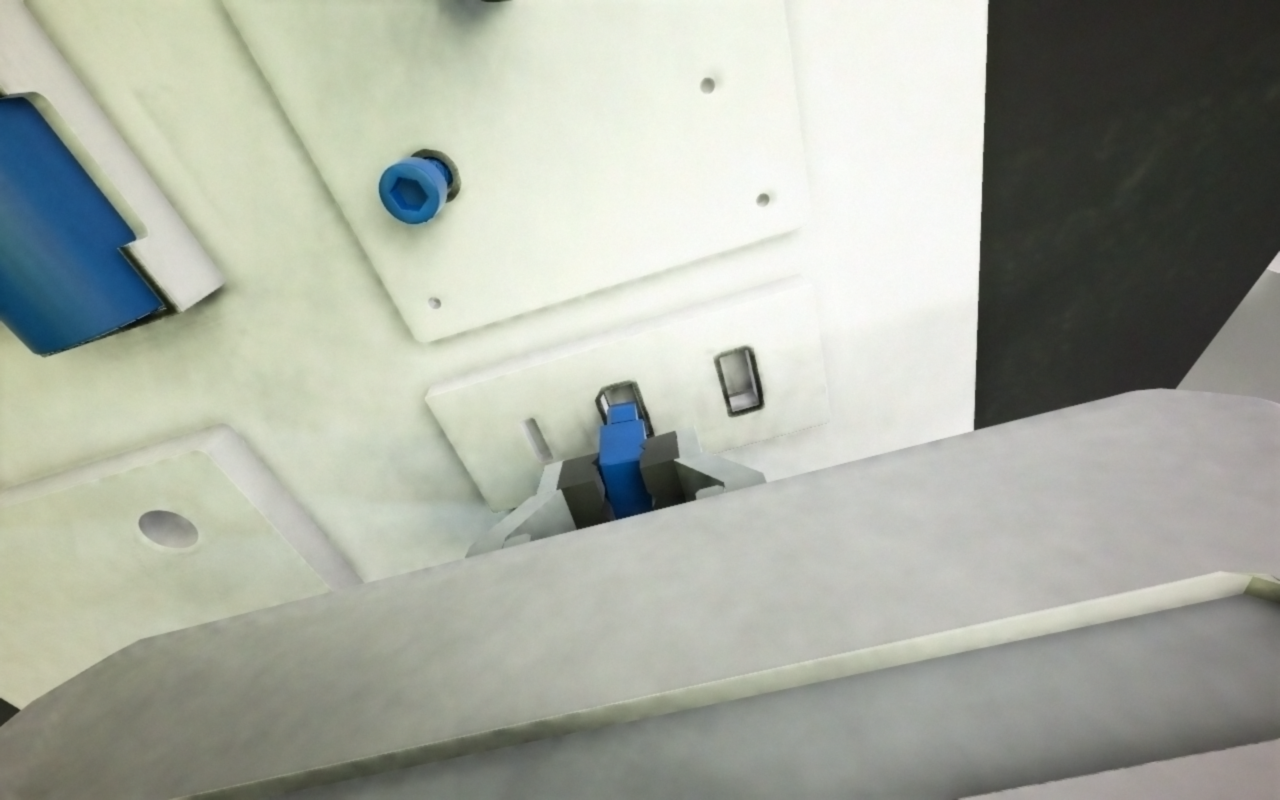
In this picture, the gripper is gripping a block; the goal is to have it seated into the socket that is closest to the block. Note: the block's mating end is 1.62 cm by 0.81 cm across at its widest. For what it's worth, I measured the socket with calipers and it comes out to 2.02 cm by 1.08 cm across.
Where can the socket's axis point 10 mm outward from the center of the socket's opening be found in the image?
[625, 433]

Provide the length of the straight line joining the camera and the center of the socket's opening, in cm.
17.7 cm

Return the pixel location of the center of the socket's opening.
[624, 414]

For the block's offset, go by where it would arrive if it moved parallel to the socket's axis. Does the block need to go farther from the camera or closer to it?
Farther from the camera, by 4.8 mm.

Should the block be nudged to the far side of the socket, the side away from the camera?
Yes

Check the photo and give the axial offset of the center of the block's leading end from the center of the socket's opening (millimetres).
13.5 mm

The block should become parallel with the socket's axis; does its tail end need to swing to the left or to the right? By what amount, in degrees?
Right, 1 degree

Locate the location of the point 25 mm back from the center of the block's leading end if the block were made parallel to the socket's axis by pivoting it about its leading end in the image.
[629, 485]

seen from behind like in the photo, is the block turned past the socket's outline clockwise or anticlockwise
clockwise

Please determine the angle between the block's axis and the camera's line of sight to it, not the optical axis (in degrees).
35 degrees

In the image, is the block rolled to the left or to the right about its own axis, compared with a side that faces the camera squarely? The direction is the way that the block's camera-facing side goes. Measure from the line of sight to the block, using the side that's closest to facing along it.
Left

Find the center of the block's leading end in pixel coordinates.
[625, 427]

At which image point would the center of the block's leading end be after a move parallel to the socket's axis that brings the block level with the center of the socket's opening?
[623, 401]

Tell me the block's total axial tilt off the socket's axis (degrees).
1 degree
